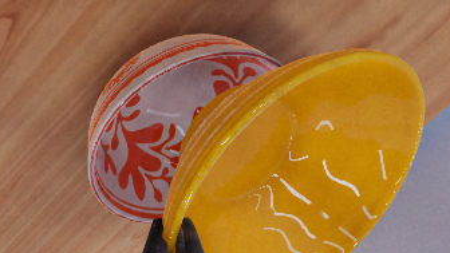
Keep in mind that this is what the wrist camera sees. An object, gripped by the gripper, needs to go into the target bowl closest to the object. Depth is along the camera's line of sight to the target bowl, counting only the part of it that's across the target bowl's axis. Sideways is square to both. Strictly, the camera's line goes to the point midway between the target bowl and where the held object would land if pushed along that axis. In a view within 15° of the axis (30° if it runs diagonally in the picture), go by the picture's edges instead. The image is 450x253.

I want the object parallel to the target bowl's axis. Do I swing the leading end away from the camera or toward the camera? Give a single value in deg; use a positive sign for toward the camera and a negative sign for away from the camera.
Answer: 2
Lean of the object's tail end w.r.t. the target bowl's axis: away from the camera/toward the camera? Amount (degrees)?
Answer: Toward, 2 degrees
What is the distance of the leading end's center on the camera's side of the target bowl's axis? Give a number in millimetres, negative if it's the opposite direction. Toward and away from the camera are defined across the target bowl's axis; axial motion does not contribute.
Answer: 23
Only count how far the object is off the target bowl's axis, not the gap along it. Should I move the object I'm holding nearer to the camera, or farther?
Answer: I should move it farther.
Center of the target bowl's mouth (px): (199, 148)
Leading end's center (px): (231, 139)
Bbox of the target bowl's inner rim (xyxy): [94, 56, 296, 221]
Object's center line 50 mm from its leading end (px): (305, 204)
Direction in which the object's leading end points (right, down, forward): [-0.53, -0.57, 0.63]
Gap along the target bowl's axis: 24 mm
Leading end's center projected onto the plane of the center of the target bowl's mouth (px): (210, 106)
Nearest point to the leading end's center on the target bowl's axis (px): (218, 181)
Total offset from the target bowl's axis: 27 mm
